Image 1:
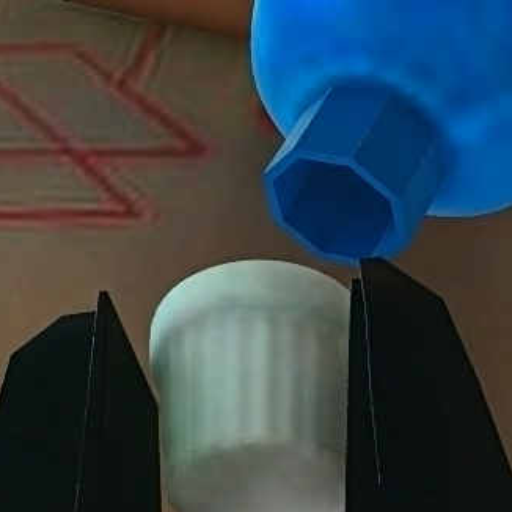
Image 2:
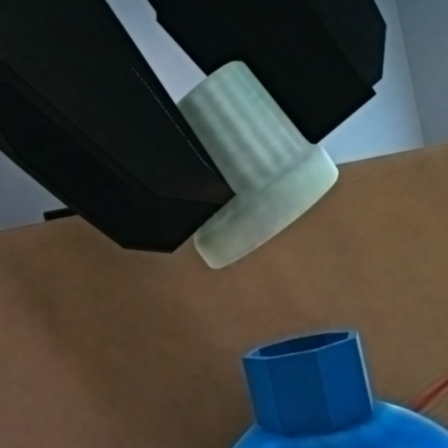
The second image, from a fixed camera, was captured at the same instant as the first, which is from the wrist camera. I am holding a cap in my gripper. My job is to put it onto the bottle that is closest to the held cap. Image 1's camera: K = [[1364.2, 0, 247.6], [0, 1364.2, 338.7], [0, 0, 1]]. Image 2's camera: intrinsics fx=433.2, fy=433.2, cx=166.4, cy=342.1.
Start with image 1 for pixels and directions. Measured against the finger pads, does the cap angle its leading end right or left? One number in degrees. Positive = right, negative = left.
0
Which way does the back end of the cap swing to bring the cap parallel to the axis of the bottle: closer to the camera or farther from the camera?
Farther
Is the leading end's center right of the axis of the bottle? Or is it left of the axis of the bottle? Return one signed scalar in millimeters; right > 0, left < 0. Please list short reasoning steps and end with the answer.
Leading end at (260, 331), bottle at (334, 210)
Gap along the axis ≈ 21.5 mm
Pushed straight on, it lands at (333, 210)
Its miss has a component of 0.9 px left
Scale that way ≈ 7.86 px/mm
Offset = 0.9 / 7.86 = 0.1 mm
So: -0.1
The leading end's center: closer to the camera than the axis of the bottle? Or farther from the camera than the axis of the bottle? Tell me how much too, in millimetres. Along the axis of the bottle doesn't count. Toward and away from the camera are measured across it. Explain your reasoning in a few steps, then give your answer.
Image 1: leading end at (260, 331), bottle at (334, 210)
Image 2: leading end at (272, 224), bottle at (299, 344)
Let g be the gap along the axis, d the offset away from image 1's camera, and s the offset to the right in image 1
s ≈ -0.1 mm
In image 1 it looks 16.8 mm out along the axis: 0.78 g + 0.63 d = 16.8
In image 2 it looks 21.3 mm out along the axis: 0.99 g + 0.15 d - 0.01 s = 21.3
Solving: g = 21.5 mm, d = 0.0 mm
So: 0.0 mm
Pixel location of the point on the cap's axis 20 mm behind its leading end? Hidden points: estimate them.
(259, 468)
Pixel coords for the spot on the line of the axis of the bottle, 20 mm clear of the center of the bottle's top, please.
(266, 322)
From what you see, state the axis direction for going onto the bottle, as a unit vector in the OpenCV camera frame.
[0.44, -0.72, 0.54]
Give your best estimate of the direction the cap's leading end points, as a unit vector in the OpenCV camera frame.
[0.01, -0.75, 0.66]
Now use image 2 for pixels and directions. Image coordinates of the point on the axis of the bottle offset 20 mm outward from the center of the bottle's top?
(273, 233)
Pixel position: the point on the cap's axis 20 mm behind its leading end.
(202, 127)
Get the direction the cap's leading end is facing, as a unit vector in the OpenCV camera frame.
[0.62, 0.76, 0.19]
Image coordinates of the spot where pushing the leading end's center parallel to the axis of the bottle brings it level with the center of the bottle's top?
(299, 344)
